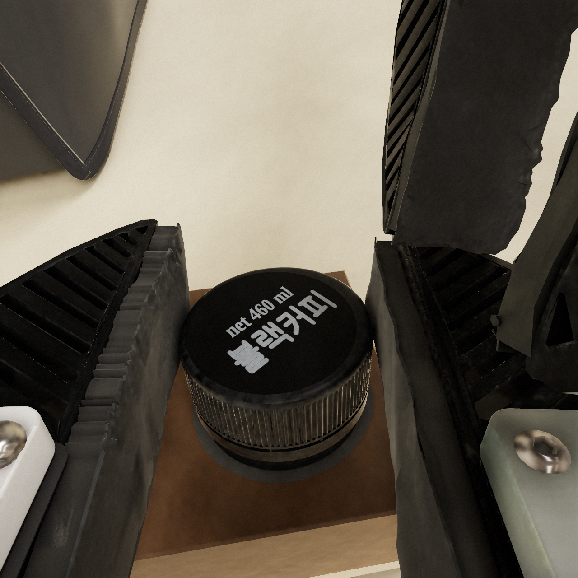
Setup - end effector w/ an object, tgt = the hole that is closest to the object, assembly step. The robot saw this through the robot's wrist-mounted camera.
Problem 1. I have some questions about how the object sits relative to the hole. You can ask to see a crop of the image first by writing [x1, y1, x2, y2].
[140, 228, 490, 578]
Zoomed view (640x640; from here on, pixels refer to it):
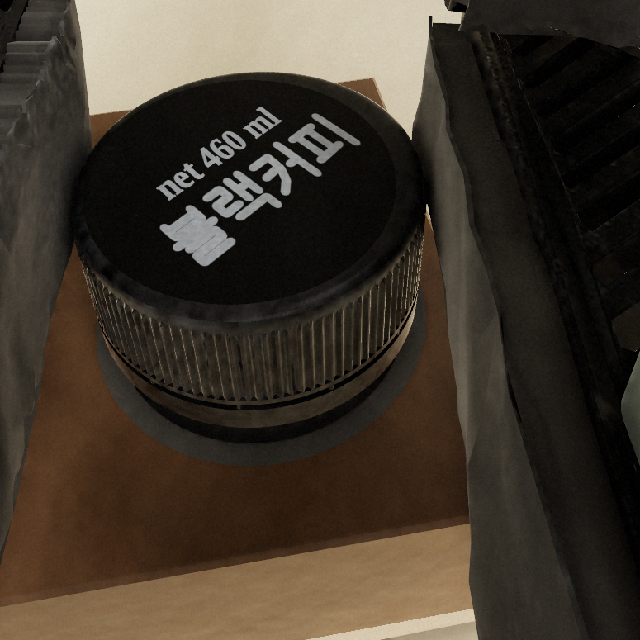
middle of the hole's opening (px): (261, 311)
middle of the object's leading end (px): (258, 285)
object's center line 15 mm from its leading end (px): (252, 202)
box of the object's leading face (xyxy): [99, 175, 416, 429]
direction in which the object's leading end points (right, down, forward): [0.04, 0.76, 0.65]
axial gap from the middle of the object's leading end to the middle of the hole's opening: 15.3 mm
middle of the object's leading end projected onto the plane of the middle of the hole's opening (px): (264, 357)
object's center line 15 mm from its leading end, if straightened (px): (251, 201)
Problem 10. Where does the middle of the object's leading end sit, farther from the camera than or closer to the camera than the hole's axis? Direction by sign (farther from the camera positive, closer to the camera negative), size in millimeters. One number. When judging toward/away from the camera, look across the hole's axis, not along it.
-7.7
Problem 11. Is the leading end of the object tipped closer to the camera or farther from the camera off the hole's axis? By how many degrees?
farther, 1°
